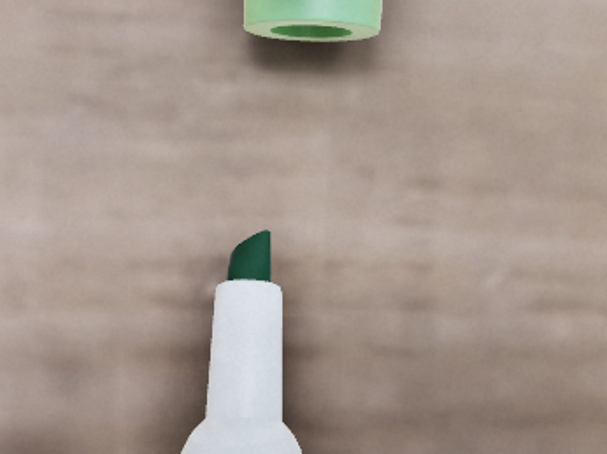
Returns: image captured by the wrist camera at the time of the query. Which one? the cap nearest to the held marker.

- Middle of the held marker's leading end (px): [257, 230]
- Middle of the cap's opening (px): [311, 31]
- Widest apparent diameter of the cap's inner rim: 82 px
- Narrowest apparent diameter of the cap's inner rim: 13 px
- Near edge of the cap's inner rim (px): [312, 24]
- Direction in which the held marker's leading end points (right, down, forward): [0.04, -1.00, 0.01]
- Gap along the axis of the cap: 22.8 mm
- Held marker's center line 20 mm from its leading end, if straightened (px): [250, 394]
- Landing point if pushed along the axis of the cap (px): [267, 33]

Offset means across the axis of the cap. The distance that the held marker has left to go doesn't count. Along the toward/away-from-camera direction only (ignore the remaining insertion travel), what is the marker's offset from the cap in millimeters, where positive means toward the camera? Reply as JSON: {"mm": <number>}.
{"mm": -2.6}

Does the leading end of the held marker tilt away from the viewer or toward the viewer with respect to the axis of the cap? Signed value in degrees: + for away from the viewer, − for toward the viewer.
12

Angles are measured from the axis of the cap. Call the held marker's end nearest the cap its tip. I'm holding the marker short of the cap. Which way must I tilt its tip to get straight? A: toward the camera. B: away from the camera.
A

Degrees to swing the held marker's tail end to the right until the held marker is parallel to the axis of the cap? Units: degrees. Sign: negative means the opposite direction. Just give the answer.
-1

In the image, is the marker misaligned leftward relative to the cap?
Yes

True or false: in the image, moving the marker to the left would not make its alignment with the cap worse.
False
